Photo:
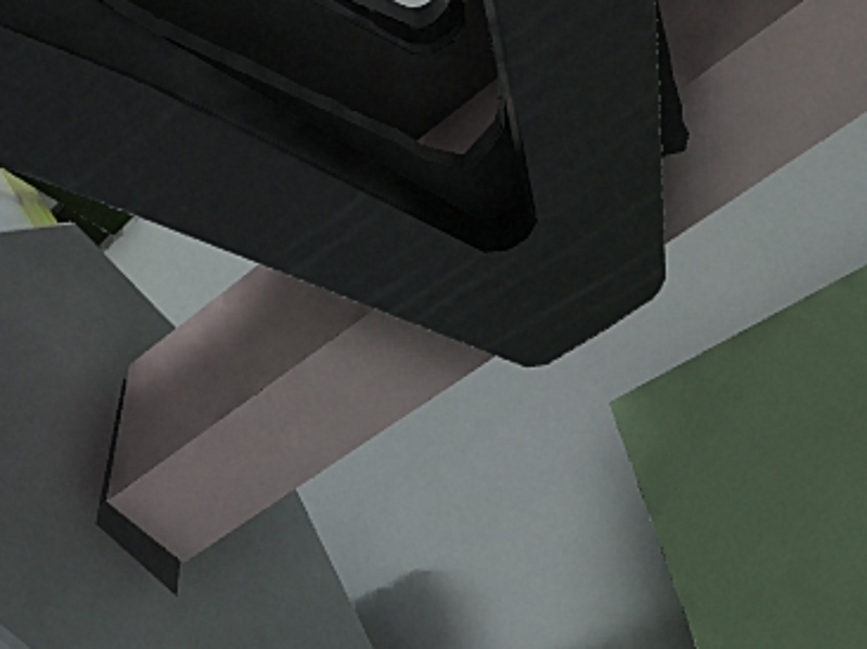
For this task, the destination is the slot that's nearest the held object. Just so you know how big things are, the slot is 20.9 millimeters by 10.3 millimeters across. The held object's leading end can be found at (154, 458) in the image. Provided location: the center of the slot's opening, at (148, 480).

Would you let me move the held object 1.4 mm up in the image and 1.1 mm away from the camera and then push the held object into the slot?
No. That move goes the wrong way. Swing the held object's tail end 3° down in the image, pivoting on its leading end. Move the held object 1.4 mm down in the image and 1.1 mm away from the camera. Then slide it straight in.
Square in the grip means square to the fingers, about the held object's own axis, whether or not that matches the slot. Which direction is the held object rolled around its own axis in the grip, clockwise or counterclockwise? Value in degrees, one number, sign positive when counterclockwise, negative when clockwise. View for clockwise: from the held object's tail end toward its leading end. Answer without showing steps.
-1
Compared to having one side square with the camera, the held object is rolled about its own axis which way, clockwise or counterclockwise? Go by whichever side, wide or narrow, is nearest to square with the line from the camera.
counterclockwise
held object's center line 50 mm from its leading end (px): (653, 97)
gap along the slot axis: 2.3 mm
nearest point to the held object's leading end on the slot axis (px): (167, 468)
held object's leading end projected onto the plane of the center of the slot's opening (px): (135, 470)
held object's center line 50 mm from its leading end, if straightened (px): (677, 129)
